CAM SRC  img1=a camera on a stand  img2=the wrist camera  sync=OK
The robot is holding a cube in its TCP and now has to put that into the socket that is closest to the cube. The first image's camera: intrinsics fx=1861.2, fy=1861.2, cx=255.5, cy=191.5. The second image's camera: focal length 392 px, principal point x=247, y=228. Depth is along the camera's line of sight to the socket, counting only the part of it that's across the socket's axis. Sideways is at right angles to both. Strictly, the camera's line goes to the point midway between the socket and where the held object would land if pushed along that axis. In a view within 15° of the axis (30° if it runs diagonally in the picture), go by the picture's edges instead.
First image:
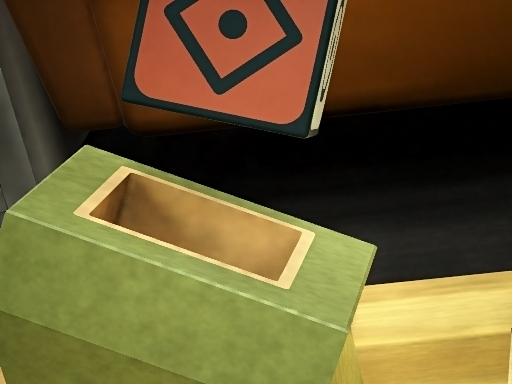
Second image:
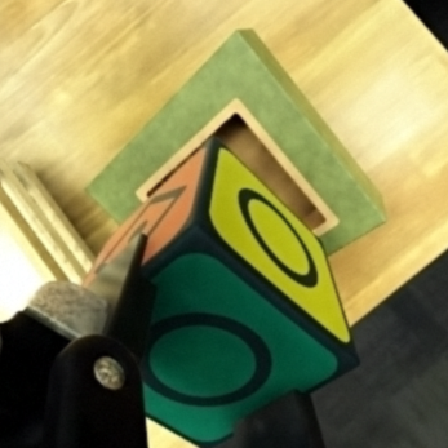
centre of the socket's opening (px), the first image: x=200, y=223
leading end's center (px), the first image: x=222, y=119
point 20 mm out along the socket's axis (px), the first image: x=220, y=161
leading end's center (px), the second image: x=216, y=239
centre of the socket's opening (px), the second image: x=232, y=207
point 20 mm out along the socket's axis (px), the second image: x=219, y=228
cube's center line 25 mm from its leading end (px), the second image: x=211, y=284
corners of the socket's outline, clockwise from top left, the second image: x=145, y=194, x=236, y=111, x=327, y=220, x=230, y=283
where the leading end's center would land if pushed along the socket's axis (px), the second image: x=238, y=203
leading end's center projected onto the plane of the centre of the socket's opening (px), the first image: x=190, y=220
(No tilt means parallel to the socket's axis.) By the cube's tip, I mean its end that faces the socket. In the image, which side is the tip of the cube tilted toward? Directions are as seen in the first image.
Right
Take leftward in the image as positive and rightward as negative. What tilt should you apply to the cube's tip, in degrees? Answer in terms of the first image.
7°
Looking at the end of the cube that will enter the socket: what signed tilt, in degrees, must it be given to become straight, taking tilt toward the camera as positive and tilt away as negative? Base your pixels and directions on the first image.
-12°
